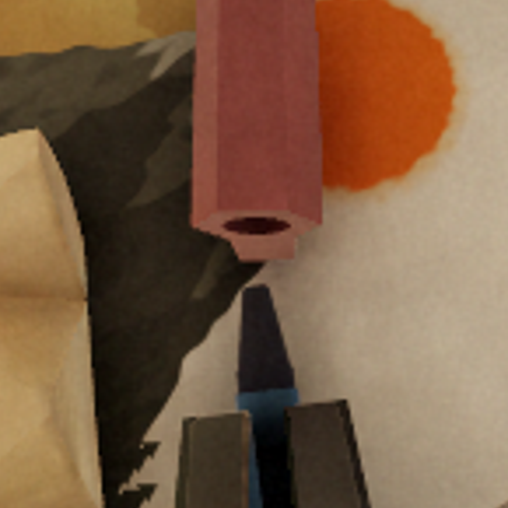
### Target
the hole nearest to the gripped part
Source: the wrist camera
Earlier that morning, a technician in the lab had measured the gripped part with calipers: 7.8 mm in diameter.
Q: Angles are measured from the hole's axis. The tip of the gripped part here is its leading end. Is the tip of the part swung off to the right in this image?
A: No.
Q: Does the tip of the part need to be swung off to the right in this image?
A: Yes.
